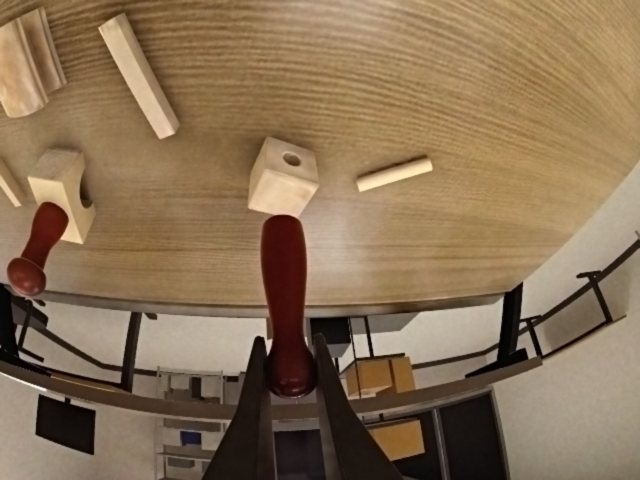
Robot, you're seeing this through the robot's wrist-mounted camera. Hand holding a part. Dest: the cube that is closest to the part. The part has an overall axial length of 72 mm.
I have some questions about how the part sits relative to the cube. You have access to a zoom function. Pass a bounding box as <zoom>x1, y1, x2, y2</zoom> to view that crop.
<zoom>160, 90, 450, 380</zoom>
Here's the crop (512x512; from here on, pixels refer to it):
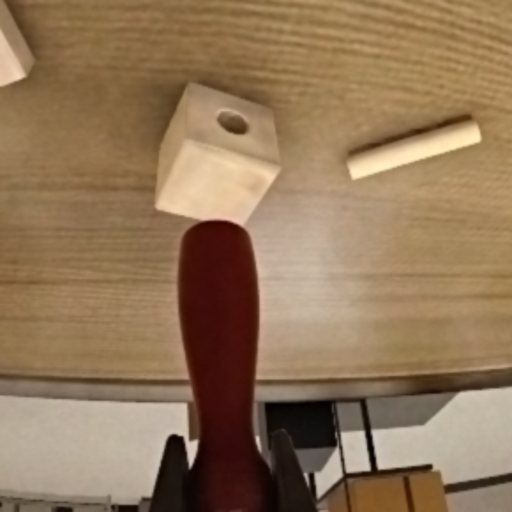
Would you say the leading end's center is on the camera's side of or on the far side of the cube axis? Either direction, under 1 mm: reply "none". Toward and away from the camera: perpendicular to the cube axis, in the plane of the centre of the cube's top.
Camera's side
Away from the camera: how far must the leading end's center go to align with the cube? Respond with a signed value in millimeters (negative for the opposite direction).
8
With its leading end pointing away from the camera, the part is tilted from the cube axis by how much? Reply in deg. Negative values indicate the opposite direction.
0.8
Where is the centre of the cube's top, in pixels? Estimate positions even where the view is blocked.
[215, 190]
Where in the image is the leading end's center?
[216, 242]
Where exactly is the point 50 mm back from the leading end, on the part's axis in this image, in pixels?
[225, 437]
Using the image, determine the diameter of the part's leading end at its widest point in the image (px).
72 px
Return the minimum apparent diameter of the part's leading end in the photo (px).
46 px
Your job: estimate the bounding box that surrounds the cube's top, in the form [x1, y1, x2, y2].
[153, 140, 282, 232]
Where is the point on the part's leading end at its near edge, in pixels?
[215, 217]
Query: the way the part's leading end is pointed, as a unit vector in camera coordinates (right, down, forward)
[-0.10, -0.79, 0.60]
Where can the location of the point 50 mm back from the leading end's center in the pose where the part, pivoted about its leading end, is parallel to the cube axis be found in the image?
[222, 439]
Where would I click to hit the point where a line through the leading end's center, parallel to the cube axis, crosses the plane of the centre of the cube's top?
[215, 171]
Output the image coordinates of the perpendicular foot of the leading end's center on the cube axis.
[216, 260]
